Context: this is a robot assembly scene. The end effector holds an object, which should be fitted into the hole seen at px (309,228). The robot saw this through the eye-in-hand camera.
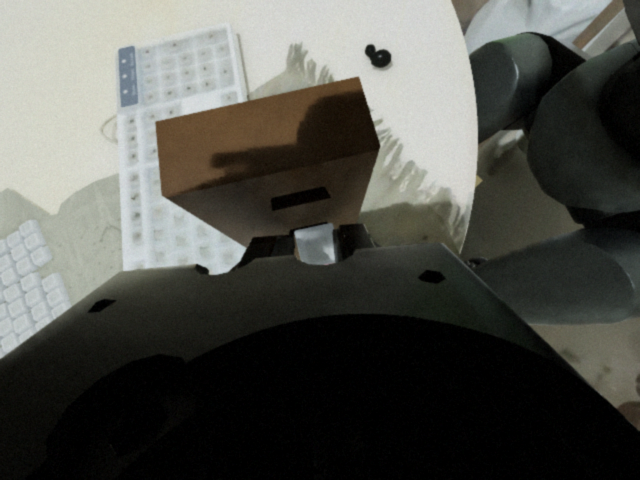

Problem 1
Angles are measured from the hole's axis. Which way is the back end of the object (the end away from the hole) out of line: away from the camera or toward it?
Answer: Away from the camera
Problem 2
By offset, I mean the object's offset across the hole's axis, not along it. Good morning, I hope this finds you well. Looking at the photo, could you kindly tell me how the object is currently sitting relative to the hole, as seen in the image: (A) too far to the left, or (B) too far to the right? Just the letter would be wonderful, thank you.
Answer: B
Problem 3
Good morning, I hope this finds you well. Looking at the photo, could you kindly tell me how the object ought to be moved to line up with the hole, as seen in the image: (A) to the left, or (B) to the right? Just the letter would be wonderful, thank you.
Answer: A
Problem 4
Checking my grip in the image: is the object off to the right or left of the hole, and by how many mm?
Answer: Right, 1.7 mm
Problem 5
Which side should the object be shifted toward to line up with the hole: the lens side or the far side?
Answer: the far side
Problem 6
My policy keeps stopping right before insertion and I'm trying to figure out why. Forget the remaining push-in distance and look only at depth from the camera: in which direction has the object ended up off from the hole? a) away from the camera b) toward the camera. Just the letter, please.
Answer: b
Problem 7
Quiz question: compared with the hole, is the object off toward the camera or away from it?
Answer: Toward it
